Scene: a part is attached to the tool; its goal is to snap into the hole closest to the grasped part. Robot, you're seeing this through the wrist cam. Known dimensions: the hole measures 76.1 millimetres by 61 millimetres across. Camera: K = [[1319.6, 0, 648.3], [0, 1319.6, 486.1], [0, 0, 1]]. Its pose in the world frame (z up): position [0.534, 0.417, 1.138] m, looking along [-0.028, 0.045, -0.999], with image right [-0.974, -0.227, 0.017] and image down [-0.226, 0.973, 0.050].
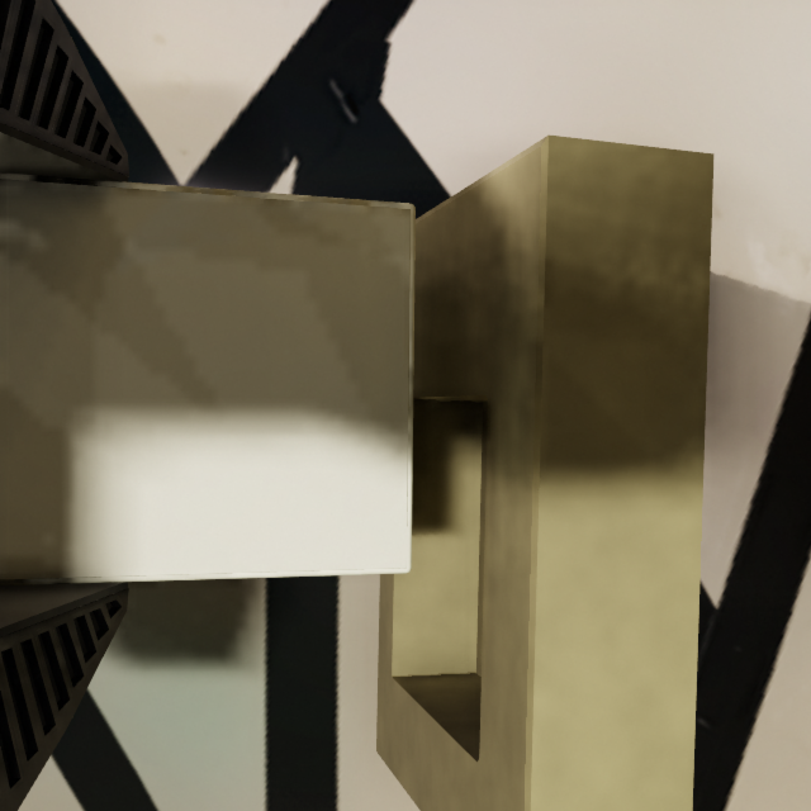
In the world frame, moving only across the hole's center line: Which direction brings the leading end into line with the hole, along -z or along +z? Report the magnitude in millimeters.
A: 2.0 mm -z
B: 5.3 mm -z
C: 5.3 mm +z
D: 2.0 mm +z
B
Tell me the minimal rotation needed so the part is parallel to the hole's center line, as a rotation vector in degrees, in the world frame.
[0, 0, -1]
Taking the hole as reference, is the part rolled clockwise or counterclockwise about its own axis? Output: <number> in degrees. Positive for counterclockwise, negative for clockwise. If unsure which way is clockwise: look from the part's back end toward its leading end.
-1.3
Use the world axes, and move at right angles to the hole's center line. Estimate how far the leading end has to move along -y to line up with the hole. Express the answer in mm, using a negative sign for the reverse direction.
-31.3
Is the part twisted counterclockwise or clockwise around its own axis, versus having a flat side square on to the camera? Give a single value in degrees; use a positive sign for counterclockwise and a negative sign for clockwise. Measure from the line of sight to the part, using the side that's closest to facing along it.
-0.3
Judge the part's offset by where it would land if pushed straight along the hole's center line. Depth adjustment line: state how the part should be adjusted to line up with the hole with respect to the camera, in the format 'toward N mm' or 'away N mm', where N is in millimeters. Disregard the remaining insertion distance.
away 7.1 mm
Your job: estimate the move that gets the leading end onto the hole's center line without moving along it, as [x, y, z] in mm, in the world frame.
[-4.2, 31.3, -5.3]
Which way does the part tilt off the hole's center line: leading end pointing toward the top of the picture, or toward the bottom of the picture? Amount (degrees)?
Up, 0.9°
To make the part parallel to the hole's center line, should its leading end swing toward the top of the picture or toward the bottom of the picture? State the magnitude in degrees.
Down, 0.9°
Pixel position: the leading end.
(372, 388)
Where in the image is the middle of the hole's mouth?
(433, 556)
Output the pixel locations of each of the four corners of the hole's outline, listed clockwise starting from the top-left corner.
(397, 397), (488, 395), (479, 764), (391, 677)
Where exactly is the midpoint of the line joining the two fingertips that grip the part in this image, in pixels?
(50, 382)
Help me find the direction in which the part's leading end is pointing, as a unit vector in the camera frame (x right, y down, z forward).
[0.93, -0.01, 0.38]
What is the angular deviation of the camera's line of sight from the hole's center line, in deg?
77.4°
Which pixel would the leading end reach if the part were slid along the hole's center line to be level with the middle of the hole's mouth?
(443, 390)
